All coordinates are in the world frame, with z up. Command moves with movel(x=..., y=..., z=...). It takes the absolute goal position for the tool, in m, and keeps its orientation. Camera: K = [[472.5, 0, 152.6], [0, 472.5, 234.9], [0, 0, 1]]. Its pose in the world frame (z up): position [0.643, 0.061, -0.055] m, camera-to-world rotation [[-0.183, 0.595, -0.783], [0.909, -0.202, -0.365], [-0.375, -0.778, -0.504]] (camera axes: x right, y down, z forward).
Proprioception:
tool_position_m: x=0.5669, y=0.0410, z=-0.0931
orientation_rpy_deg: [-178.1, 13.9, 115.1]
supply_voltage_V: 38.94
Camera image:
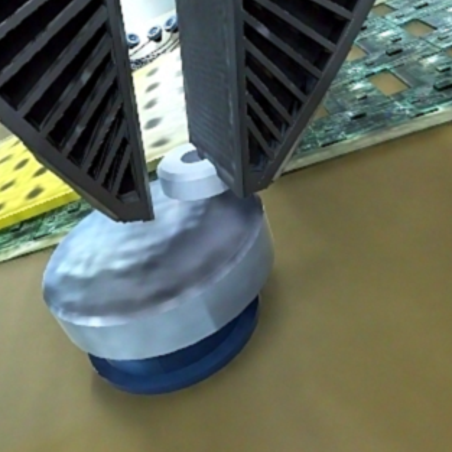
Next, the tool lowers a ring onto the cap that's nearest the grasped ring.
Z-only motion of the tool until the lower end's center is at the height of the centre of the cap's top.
movel(x=0.5669, y=0.0410, z=-0.0982)

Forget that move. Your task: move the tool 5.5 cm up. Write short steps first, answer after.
Now at x=0.5669, y=0.0410, z=-0.0931
Move by x=0.0000, y=0.0000, z=0.0550
x: 0.5669 + 0.0000 = 0.5669
y: 0.0410 + 0.0000 = 0.0410
z: -0.0931 + 0.0550 = -0.0381
Answer: movel(x=0.5669, y=0.0410, z=-0.0381)

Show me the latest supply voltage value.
38.94 V
